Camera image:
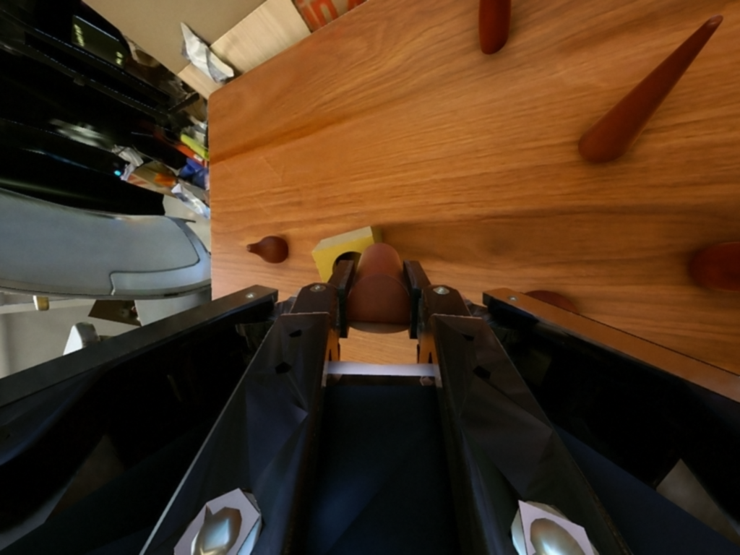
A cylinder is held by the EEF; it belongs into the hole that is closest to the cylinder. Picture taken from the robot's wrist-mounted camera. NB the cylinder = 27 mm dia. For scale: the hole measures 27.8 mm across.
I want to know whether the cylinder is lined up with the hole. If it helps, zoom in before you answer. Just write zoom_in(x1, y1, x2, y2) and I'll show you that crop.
zoom_in(300, 200, 450, 350)
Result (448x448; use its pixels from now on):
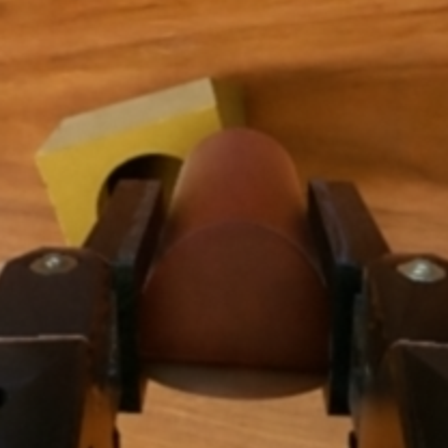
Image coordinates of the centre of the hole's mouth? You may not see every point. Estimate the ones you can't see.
[156, 211]
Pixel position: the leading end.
[238, 186]
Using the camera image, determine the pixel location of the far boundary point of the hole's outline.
[161, 266]
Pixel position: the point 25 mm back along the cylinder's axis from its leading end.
[237, 223]
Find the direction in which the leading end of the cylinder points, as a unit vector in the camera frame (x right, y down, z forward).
[0.05, -0.35, 0.94]
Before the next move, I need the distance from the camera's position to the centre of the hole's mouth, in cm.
15.8 cm
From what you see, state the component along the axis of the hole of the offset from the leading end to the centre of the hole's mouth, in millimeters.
2
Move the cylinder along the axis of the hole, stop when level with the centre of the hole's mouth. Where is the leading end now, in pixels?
[237, 183]
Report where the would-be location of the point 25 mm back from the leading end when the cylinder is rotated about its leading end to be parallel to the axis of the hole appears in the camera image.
[248, 224]
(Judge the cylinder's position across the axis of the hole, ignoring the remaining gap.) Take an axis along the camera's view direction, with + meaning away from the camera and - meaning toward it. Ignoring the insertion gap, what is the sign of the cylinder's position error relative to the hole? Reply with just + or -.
-
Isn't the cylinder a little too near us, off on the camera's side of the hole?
Yes
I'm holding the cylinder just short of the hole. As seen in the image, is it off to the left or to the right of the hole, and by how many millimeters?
To the right, 19 mm
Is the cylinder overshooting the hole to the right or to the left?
right
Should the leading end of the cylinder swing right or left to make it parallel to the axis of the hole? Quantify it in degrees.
4.8 deg left
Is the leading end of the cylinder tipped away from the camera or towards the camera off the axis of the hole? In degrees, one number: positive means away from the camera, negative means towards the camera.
1.0
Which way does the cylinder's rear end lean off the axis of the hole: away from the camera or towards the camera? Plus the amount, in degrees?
1.0 deg towards
